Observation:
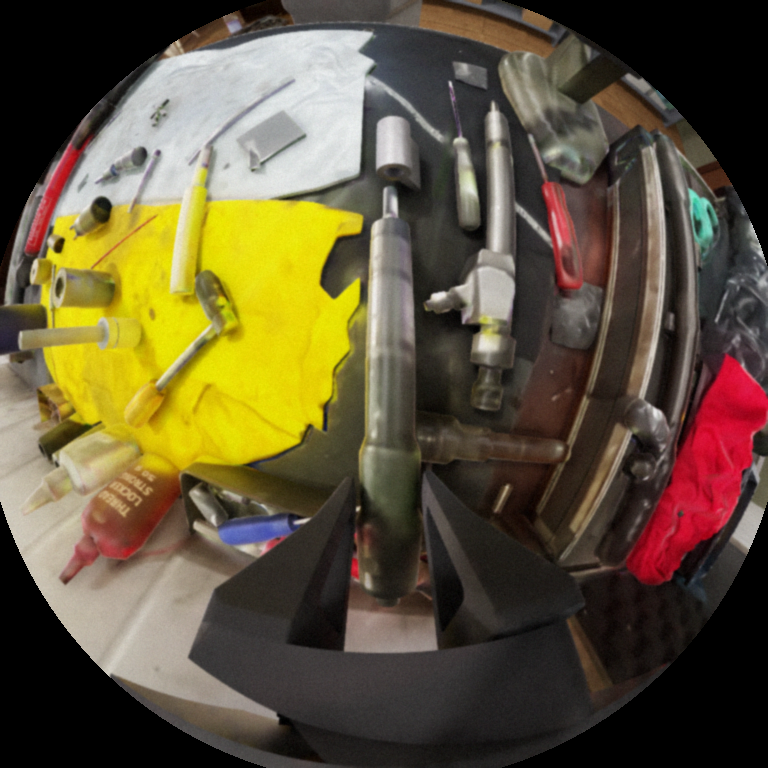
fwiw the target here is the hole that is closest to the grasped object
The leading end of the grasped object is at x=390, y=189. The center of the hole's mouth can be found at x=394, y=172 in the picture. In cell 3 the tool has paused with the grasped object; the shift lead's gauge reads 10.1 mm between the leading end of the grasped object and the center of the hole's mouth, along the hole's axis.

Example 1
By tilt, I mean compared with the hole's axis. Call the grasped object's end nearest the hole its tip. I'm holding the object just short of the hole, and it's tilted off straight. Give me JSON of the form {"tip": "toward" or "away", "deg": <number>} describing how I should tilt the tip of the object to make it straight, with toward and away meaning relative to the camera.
{"tip": "toward", "deg": 16}

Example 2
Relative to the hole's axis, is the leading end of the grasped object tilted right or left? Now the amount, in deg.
0°

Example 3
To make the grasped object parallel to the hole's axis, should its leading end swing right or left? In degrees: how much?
0°

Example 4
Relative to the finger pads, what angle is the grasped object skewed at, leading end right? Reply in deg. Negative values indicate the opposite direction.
1

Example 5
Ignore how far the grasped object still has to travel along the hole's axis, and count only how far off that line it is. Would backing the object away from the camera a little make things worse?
Yes

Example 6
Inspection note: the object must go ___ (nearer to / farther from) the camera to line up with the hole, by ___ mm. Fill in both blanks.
Nearer to, 3.0 mm

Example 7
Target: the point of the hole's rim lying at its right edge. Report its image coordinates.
x=404, y=172

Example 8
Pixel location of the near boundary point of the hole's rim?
x=394, y=167

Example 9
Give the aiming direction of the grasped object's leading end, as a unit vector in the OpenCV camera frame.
[0.00, -1.00, 0.08]

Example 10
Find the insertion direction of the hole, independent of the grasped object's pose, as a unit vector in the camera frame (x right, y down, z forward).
[0.00, -0.98, -0.19]

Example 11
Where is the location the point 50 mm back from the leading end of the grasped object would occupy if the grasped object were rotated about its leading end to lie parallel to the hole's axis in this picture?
x=390, y=274

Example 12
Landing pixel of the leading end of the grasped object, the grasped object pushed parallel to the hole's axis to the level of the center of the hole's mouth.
x=390, y=175

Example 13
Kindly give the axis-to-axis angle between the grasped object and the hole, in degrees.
16°
